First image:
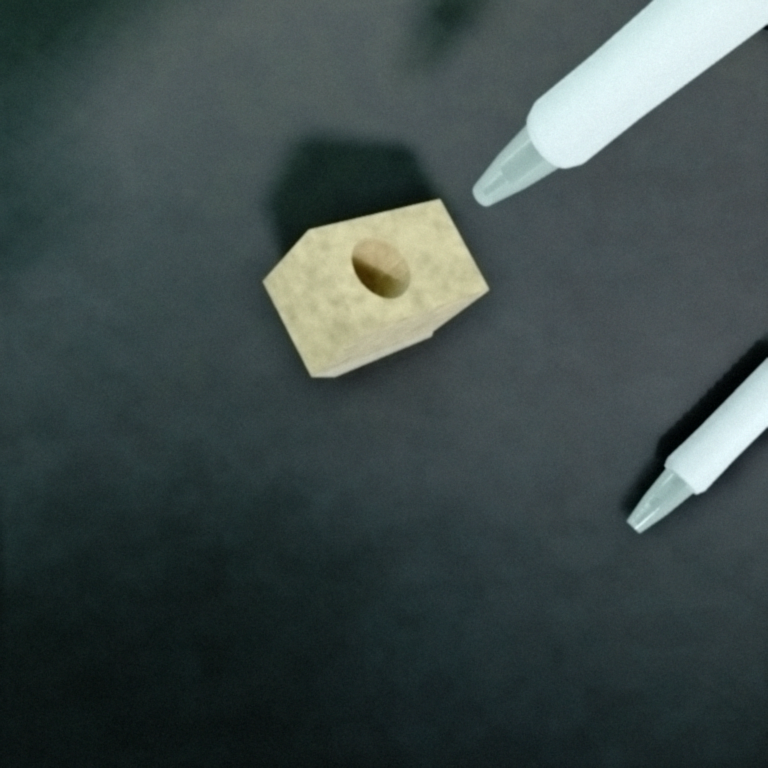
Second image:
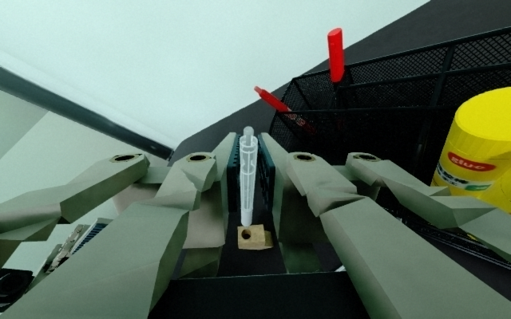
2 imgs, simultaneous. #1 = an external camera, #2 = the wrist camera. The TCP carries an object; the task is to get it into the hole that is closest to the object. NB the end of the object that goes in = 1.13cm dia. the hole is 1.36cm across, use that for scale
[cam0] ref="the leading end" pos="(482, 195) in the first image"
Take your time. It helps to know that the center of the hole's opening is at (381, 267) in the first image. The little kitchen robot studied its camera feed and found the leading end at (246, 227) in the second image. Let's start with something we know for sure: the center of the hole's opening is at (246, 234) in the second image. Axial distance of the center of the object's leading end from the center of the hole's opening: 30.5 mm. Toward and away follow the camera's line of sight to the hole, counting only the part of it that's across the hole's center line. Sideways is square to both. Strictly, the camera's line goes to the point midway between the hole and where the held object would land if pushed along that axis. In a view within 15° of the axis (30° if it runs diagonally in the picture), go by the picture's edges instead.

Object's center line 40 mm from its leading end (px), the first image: (671, 41)
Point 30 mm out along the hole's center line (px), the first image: (472, 184)
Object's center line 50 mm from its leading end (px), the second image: (246, 208)
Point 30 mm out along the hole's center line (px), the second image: (246, 225)
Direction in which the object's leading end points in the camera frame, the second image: [-0.05, 0.69, 0.72]
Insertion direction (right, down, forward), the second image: [-0.03, 0.71, 0.71]
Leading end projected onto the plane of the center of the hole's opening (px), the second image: (246, 235)
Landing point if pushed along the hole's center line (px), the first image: (388, 278)
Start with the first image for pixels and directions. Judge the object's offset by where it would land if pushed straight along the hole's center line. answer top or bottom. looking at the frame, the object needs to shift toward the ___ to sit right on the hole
top
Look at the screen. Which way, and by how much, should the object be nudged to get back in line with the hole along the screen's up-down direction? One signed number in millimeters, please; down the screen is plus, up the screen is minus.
-2.5 mm
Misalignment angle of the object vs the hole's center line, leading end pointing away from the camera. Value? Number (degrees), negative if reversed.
-0.3
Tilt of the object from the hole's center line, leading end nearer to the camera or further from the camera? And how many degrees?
Nearer, 0.3°
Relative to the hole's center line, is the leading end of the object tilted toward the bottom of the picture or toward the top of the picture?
Up
